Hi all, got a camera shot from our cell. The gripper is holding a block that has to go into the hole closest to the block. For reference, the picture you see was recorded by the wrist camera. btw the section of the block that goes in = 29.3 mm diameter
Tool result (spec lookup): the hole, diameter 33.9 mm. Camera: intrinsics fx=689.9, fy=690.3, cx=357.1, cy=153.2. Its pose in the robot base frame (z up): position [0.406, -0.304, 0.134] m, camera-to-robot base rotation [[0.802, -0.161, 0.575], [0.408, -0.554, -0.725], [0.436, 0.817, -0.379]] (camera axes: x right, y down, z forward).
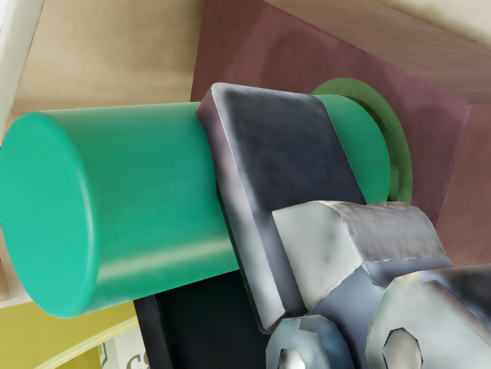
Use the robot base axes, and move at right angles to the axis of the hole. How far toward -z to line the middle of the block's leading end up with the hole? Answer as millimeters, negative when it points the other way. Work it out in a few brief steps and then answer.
Move toward the bottom of the picture ≈ 1.6 mm, along [-0.07, -0.48, 0.87]
Move away from the viewer ≈ 9.4 mm, along [-0.12, -0.87, -0.49]
z: 1.6 × 0.87 + 9.4 × -0.49 = -3.2 mm
Answer: 3.2

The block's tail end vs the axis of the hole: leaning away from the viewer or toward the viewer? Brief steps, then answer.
If it were straight, the block would be seen about 50° from end-on
It's seen about 44° from end-on
Its tail end leans 50 - 44 = 6° toward the viewer, so its leading end points away from the viewer
Answer: Toward

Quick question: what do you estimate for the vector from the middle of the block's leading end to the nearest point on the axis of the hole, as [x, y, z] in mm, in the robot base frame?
[-1.2, -8.9, -3.2]

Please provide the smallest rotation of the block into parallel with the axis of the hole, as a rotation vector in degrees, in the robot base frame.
[-1, -5, 4]

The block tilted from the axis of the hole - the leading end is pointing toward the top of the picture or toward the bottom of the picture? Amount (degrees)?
Up, 3 degrees

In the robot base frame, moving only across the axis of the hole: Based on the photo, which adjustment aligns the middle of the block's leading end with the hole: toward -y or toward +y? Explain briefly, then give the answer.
Move toward the bottom of the picture ≈ 1.6 mm, along [-0.07, -0.48, 0.87]
Move away from the viewer ≈ 9.4 mm, along [-0.12, -0.87, -0.49]
y: 1.6 × -0.48 + 9.4 × -0.87 = -8.9 mm
Answer: -y

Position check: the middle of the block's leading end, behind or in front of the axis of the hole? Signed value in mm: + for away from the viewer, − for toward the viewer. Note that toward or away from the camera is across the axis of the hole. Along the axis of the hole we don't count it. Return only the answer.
-9.4

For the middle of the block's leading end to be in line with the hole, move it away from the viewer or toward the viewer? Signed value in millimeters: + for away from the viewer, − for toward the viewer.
9.4
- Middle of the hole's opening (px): [344, 172]
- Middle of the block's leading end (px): [337, 165]
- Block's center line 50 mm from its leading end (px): [109, 210]
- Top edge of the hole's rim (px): [334, 96]
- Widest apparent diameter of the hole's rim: 153 px
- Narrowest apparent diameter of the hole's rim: 99 px
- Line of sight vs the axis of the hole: 49 degrees
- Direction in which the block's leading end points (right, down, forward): [0.66, -0.12, 0.74]
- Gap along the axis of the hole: 9.7 mm
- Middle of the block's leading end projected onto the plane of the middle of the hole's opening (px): [372, 160]
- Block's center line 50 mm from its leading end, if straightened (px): [91, 196]
